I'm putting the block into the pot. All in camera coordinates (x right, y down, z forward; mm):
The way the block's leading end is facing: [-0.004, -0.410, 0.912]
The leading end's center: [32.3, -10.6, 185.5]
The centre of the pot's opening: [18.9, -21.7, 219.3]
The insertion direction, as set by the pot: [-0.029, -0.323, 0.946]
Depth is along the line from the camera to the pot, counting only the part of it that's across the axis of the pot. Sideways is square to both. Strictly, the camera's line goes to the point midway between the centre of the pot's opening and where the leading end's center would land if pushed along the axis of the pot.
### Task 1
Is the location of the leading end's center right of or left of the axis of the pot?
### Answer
Right
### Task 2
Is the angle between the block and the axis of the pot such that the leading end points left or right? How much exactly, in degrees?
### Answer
Right, 4°
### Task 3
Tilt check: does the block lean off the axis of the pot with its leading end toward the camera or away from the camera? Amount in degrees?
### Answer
Toward, 4°
